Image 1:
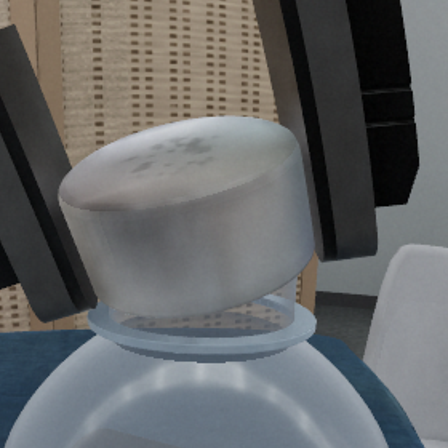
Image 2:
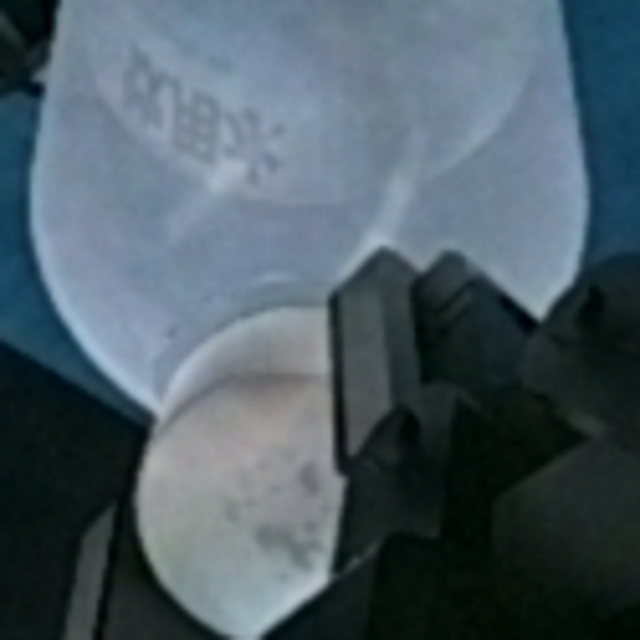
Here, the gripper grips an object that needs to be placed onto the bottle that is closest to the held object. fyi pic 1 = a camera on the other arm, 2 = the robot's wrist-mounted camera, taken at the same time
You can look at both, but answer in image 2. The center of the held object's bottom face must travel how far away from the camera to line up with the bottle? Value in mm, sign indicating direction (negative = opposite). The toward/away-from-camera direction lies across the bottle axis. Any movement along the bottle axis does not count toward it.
0
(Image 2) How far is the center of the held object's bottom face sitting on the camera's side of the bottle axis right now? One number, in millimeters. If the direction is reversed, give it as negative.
0
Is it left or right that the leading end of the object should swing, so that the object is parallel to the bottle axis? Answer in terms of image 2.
Left
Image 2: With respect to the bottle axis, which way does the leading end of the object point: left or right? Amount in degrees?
Right, 4°
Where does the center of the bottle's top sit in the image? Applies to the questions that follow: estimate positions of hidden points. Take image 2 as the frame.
[306, 390]
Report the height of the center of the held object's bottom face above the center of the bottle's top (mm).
8 mm
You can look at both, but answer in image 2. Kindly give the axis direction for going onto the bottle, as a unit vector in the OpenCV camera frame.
[0.02, -0.69, 0.73]
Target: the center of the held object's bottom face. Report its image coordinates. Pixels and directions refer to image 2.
[308, 448]
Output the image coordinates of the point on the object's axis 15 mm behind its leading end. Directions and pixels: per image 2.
[296, 519]
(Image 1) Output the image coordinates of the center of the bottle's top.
[201, 310]
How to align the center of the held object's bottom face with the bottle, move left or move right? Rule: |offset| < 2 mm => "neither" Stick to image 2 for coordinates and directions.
neither
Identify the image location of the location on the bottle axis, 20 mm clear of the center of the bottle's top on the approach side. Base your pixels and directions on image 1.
[203, 165]
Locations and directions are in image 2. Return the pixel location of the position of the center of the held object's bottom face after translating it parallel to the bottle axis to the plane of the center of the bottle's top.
[308, 390]
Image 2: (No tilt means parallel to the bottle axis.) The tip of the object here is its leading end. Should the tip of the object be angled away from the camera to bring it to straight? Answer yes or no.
no
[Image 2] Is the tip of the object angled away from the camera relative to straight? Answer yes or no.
yes
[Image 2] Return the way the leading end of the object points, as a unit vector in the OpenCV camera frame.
[0.08, -0.36, 0.93]
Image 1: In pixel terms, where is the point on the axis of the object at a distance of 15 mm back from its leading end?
[174, 154]
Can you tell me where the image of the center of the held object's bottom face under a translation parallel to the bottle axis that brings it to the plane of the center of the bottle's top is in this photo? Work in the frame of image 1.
[200, 309]
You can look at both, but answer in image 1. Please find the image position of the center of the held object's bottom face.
[201, 254]
